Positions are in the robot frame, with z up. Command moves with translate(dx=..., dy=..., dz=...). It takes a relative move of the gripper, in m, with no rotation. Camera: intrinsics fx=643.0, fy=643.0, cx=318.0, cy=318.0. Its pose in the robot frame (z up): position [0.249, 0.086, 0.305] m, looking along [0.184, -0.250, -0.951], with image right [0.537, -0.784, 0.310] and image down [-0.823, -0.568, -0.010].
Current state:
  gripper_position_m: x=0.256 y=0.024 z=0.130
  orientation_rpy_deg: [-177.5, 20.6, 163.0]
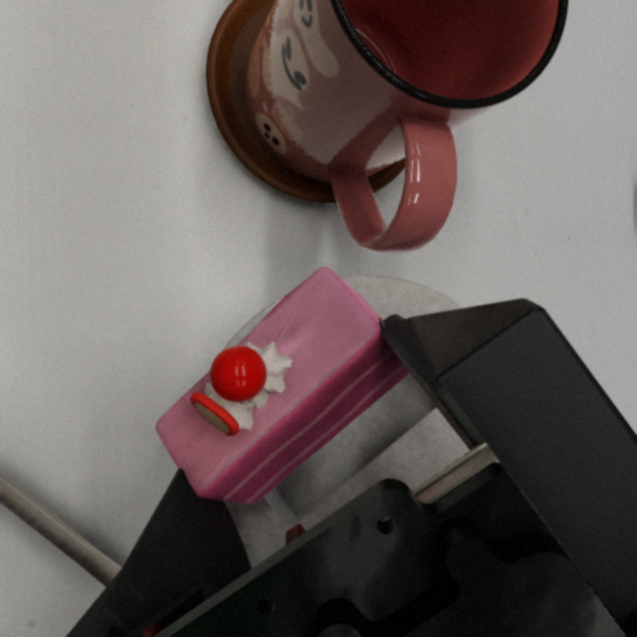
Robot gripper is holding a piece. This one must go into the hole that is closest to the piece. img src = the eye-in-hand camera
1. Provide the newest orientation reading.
[-177.5, 20.6, 163.0]

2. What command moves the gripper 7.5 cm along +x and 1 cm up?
translate(dx=0.075, dy=0.000, dz=0.010)

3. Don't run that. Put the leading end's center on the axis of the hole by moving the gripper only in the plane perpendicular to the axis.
translate(dx=0.000, dy=-0.002, dz=0.002)
